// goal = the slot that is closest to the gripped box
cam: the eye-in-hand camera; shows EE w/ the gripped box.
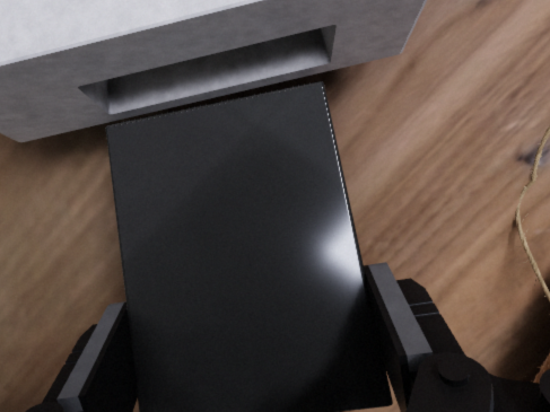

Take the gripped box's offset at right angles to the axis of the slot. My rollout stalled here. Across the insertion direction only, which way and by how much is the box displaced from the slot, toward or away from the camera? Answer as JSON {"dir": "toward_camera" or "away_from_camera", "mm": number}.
{"dir": "away_from_camera", "mm": 15.9}
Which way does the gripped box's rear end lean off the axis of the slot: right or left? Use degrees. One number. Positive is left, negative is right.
1
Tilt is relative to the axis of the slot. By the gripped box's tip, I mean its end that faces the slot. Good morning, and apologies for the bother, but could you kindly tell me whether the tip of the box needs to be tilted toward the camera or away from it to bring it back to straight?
Away
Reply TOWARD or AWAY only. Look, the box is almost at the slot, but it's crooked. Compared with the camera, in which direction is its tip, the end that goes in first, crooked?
TOWARD
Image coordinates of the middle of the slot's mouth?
[211, 74]
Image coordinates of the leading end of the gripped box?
[215, 107]
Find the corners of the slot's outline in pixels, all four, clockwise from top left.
[76, 86], [336, 24], [330, 63], [109, 114]
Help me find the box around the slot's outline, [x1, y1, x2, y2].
[76, 24, 336, 114]
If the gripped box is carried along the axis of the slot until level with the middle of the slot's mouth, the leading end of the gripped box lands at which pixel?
[213, 96]
